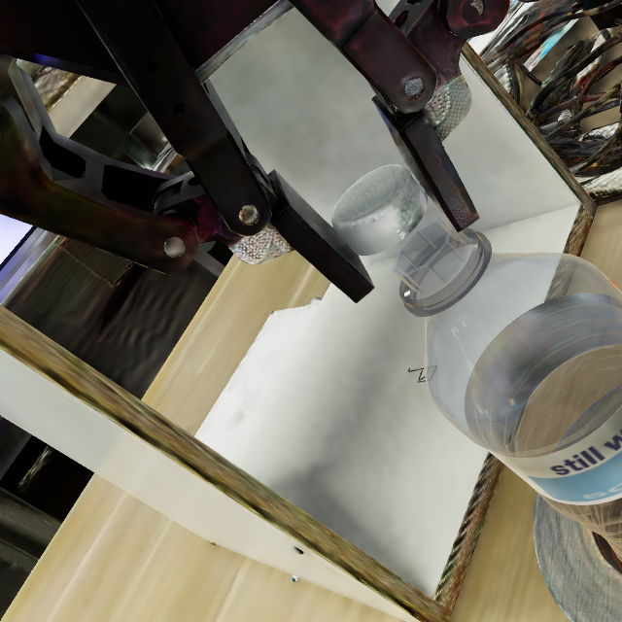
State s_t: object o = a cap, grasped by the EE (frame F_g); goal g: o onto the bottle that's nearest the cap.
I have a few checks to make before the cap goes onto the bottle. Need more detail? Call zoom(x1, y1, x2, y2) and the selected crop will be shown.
zoom(330, 170, 480, 320)
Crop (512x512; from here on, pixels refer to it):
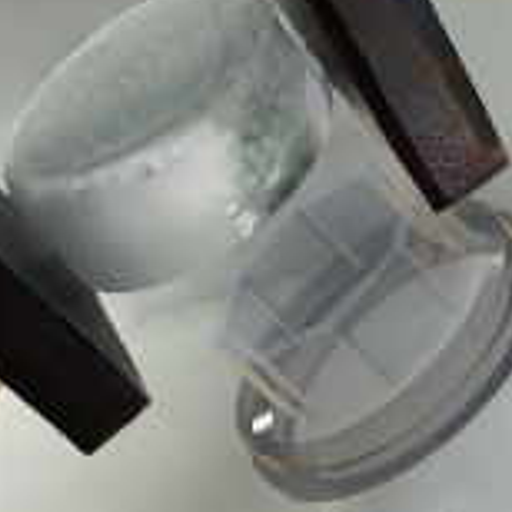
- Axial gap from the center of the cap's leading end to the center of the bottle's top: 8.3 mm
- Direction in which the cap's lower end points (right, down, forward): [0.61, 0.64, 0.47]
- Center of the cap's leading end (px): [197, 179]
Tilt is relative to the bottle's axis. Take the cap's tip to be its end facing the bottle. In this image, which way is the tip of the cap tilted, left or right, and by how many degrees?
Left, 6 degrees
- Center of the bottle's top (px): [313, 261]
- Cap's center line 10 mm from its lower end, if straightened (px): [116, 98]
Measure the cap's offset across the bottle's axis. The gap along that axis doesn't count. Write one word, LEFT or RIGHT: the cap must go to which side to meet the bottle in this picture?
RIGHT
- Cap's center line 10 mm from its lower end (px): [128, 92]
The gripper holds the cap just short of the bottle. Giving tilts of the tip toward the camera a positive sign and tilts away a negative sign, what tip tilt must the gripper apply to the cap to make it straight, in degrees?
+4°
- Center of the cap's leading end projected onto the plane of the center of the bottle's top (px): [262, 244]
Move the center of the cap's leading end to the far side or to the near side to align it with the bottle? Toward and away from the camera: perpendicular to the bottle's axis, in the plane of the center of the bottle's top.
Near side
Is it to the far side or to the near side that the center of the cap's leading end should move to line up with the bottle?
Near side
